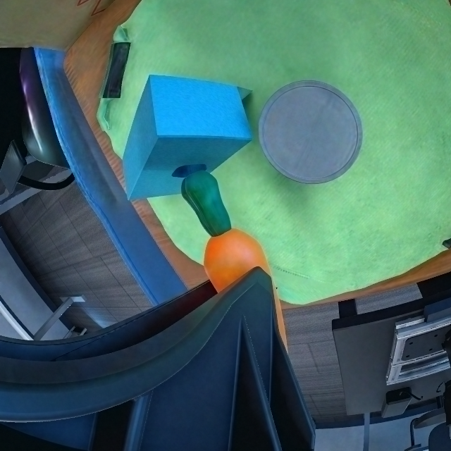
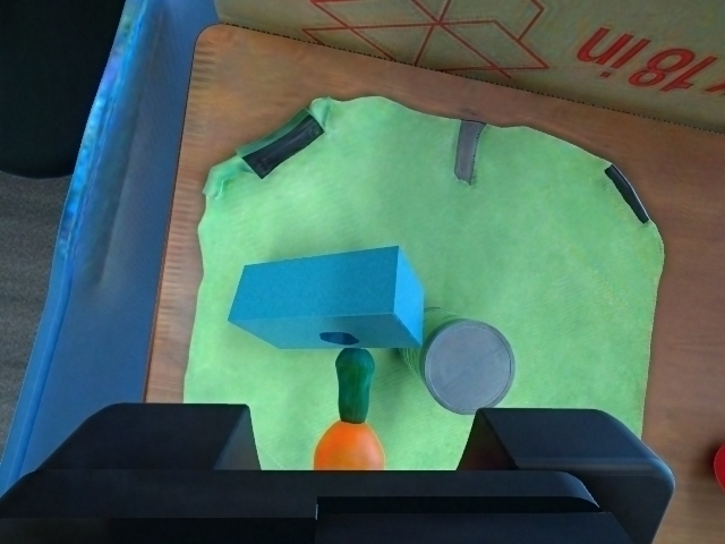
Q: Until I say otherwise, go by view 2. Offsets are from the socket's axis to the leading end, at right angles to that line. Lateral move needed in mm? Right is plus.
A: -8 mm
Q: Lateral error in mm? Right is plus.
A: 8 mm
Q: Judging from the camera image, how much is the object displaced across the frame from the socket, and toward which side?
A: 8 mm toward the right
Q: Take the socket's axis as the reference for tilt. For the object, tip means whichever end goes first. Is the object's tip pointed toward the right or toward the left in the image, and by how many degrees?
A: Toward the left, 5°
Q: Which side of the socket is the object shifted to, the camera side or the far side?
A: The camera side, 8 mm.
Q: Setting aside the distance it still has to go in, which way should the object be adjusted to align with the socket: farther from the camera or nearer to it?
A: Farther
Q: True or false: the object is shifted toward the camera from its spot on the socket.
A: True
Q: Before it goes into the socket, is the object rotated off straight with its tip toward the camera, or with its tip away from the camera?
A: It's rotated with its tip toward the camera.
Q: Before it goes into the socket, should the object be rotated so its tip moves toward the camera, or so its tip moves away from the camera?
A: It should be rotated so its tip moves away from the camera.
